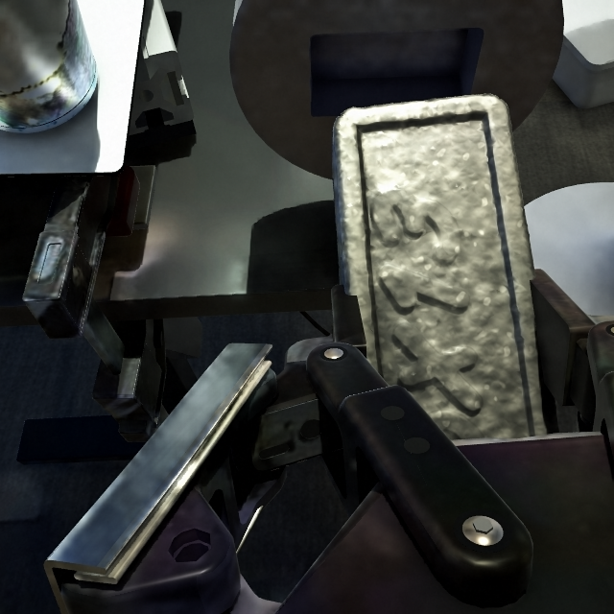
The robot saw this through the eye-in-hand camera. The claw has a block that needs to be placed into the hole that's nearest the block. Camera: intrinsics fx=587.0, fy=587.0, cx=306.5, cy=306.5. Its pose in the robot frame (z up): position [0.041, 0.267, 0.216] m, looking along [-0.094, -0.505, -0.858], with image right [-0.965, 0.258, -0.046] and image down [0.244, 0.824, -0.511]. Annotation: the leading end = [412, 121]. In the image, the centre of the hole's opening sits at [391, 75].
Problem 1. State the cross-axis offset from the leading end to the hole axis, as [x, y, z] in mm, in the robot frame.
[4.6, -1.3, -1.4]

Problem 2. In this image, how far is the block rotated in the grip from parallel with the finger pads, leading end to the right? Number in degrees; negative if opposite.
0

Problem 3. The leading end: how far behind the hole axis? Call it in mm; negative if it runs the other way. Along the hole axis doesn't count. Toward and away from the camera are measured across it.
-0.6

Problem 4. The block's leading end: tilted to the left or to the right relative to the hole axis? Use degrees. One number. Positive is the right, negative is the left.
0

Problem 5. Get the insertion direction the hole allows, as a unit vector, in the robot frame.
[-0.27, -0.96, 0.00]

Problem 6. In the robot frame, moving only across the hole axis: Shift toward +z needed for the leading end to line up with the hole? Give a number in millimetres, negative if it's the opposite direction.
-1.4

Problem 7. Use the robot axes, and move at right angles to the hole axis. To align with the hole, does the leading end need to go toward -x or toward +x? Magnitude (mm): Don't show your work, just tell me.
4.6 mm +x

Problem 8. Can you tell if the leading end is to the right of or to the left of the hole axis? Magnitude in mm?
4.9 mm right

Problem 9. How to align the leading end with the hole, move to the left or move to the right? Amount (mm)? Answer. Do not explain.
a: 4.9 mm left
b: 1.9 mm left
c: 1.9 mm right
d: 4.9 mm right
a

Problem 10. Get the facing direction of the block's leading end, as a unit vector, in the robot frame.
[-0.19, -0.93, 0.33]

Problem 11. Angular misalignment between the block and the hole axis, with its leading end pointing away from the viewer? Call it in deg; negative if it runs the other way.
-19

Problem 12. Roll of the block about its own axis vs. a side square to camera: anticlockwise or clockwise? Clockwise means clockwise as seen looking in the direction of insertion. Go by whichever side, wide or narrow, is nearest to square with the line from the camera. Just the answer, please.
Clockwise

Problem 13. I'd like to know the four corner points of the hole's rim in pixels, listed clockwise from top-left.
[306, 33], [486, 27], [466, 112], [311, 116]

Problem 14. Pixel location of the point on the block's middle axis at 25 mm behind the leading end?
[421, 197]

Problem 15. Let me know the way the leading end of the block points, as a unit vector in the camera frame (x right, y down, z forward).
[-0.07, -0.98, 0.20]

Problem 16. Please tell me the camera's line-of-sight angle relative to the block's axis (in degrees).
62

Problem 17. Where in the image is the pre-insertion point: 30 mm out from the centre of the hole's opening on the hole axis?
[397, 140]

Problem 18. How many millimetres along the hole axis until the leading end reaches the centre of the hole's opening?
23.5 mm

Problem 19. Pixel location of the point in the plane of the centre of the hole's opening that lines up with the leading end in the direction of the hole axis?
[406, 71]

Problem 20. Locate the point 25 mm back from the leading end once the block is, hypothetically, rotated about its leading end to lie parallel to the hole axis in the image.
[419, 182]
